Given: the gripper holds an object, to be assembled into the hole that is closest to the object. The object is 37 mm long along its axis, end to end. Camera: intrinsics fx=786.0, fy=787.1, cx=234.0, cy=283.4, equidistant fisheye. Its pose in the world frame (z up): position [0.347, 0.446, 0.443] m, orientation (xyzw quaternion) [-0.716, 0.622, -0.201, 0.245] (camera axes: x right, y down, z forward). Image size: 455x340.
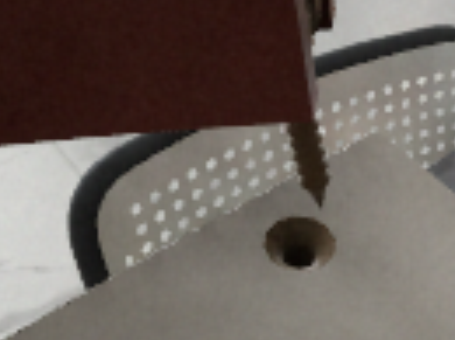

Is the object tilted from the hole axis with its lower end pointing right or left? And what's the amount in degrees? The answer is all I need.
Right, 13°
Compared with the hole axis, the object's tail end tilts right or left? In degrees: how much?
Left, 13°
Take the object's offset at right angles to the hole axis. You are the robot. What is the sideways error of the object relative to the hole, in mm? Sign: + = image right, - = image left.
+2.0 mm
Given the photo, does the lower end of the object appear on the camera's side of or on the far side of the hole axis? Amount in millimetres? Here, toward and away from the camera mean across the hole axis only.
Far side, 4.4 mm
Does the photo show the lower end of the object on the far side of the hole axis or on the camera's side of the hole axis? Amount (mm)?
Far side, 4.4 mm
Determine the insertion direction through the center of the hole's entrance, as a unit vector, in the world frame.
[0.00, 0.00, -1.00]
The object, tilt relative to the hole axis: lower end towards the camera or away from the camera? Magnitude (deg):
Towards, 1°
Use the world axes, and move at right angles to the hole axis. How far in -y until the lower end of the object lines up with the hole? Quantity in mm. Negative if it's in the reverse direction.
-2.0
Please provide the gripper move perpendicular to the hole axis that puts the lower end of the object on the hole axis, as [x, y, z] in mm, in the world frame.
[-4.5, 2.0, 0.0]
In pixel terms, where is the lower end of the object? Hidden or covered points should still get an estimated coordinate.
(321, 210)
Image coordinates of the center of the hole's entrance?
(299, 243)
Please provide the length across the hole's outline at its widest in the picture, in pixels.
60 px
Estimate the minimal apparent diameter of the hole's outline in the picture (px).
46 px
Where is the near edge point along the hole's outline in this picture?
(297, 267)
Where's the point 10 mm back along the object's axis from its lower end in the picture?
(305, 141)
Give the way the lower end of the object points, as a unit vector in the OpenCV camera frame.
[0.24, 0.62, 0.75]
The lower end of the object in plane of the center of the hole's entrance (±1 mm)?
Yes
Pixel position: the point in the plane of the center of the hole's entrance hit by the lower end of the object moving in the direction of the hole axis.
(321, 214)
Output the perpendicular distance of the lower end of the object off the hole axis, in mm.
4.9 mm
